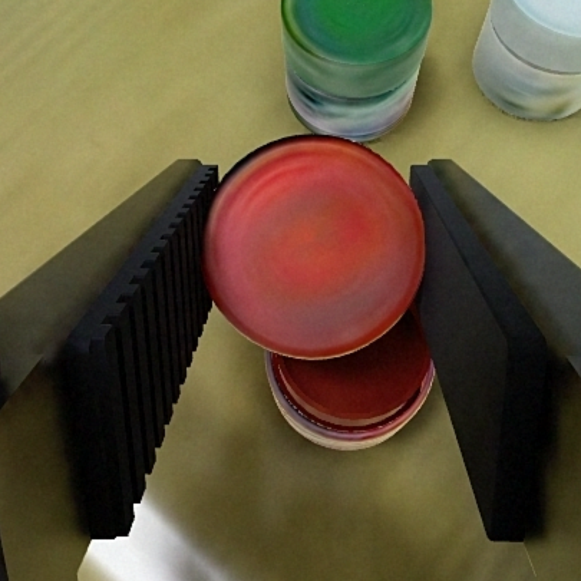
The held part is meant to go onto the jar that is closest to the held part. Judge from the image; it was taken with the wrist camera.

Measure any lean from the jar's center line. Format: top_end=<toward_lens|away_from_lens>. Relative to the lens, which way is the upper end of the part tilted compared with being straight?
top_end=toward_lens

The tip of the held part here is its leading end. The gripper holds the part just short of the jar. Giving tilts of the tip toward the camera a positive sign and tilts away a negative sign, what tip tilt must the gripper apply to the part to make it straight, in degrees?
+13°

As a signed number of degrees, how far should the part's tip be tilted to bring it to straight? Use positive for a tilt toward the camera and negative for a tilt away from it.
+13°

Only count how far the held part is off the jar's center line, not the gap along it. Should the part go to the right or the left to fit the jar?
It should go to the right.

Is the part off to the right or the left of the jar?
It's off to the left.

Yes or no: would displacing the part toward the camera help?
Yes
